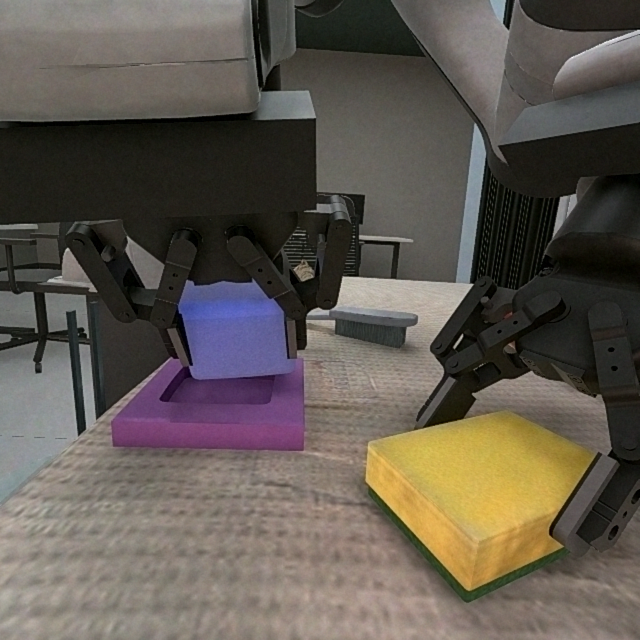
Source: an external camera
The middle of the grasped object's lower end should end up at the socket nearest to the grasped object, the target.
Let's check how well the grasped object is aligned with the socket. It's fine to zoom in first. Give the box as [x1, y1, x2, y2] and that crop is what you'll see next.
[100, 210, 380, 490]
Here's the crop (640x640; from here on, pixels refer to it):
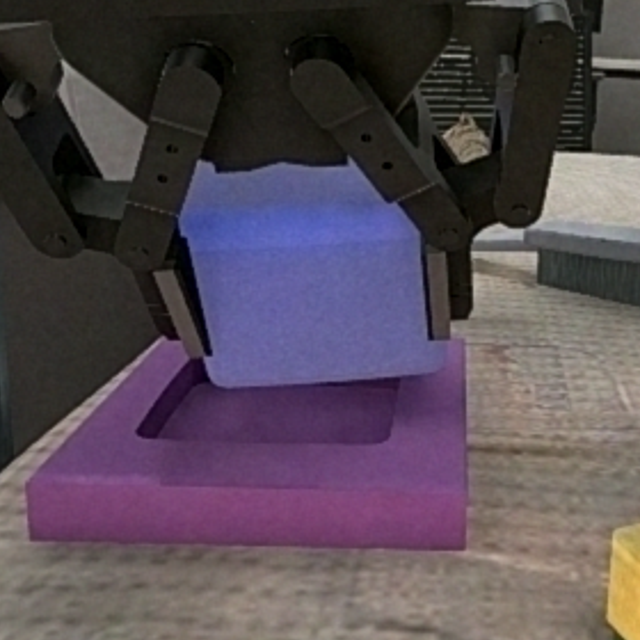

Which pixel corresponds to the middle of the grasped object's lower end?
(337, 326)

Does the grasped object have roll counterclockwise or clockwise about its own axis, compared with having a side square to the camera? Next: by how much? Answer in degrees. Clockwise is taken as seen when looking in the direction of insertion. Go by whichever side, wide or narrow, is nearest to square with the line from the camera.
Clockwise, 8.3°

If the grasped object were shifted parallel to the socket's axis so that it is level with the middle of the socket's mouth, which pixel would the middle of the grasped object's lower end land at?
(336, 379)

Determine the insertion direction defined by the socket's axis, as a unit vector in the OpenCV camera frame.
[-0.06, 0.97, 0.23]

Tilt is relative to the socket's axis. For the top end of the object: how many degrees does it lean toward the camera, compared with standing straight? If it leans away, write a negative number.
+10.6°

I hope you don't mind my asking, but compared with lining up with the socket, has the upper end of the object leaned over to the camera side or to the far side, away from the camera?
Camera side

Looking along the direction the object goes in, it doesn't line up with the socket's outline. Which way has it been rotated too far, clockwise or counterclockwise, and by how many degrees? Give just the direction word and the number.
counterclockwise 2.0

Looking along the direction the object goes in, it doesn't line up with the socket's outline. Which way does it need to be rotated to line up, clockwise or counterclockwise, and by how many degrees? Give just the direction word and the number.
clockwise 2.0

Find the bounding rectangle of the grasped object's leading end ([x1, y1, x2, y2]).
[206, 272, 445, 393]

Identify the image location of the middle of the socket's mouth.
(281, 392)

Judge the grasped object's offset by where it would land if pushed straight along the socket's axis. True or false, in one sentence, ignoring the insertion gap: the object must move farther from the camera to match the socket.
False, it must not move farther from the camera.

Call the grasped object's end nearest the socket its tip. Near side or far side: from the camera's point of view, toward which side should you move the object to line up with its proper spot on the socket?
Near side

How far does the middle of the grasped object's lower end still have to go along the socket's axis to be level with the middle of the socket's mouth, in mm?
18.4 mm

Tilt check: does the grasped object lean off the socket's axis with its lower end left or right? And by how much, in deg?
Right, 7.0°
